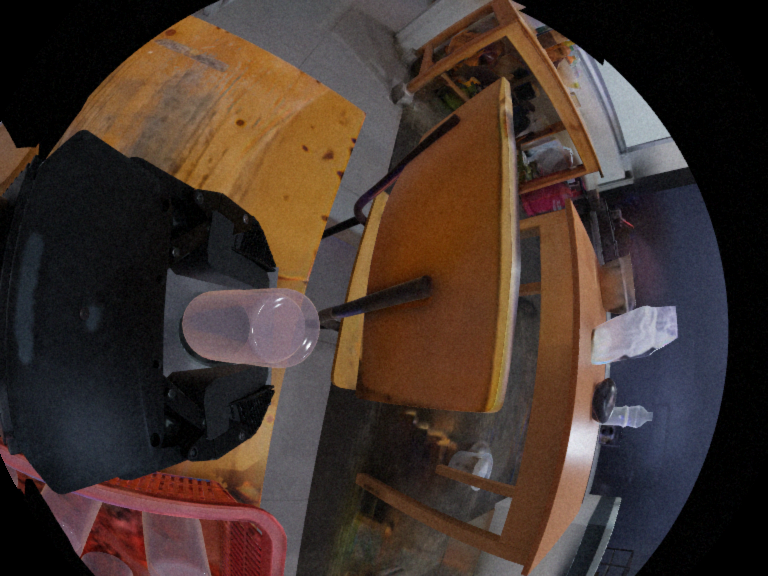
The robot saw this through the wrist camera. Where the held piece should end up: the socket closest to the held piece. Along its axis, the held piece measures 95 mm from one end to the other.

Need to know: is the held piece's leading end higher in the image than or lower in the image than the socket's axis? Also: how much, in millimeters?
higher, 6.3 mm

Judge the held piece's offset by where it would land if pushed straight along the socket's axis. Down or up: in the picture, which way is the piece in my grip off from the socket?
up

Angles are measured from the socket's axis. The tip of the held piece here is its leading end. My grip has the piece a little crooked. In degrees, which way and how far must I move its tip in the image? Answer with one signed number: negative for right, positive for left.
-19°

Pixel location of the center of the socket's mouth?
(216, 333)

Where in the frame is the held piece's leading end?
(218, 325)

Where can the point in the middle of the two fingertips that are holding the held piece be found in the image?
(266, 327)

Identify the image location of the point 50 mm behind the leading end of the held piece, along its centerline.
(249, 327)

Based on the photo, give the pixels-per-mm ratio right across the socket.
1.1

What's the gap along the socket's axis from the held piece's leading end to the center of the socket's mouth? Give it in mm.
Unclear when looking along the axis: roughly 0 to 22 mm. A side view would settle it.

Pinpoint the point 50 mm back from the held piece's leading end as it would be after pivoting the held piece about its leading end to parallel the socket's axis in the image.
(227, 325)

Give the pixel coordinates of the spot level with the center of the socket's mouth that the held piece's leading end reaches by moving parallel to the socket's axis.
(216, 325)

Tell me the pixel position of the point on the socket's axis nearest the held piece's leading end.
(218, 333)
